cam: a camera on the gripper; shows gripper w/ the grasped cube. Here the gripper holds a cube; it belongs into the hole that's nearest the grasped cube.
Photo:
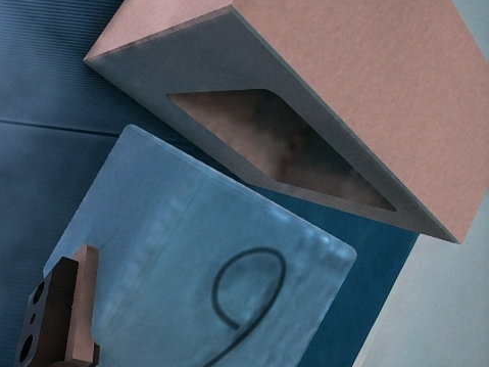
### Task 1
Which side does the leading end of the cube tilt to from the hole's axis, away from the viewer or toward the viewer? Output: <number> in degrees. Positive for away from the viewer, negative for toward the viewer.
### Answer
-10
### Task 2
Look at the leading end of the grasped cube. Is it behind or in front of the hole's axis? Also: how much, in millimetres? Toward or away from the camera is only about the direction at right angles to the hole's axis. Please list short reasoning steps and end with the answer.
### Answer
Leading end at [235, 181], hole at [272, 149]
Gap along the axis ≈ 19.5 mm
Pushed straight in, it lands at [261, 136]
Its miss has a component of 5.8 px toward the viewer
Scale that way ≈ 0.73 px/mm
Offset = 5.8 / 0.73 = 7.9 mm
So: In front, 7.9 mm
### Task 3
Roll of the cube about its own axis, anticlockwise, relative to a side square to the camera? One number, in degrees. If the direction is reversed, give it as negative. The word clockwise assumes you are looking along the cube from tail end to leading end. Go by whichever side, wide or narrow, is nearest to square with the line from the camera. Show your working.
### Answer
Across its leading end, its midline runs from [154, 136] to [298, 216]
Square to the camera, that would run from [152, 134] to [319, 228]
So it's rolled about 32° clockwise
So: -32
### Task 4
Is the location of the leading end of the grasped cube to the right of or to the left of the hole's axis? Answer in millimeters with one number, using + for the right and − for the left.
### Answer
-6.1
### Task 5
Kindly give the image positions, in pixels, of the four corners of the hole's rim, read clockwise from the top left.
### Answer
[161, 93], [271, 88], [402, 213], [273, 180]
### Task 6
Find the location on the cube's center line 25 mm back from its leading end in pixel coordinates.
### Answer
[201, 242]
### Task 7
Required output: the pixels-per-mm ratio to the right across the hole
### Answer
2.6
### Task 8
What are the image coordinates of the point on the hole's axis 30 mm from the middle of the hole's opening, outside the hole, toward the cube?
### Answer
[234, 216]
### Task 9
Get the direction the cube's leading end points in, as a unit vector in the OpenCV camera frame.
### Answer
[0.49, -0.87, 0.01]
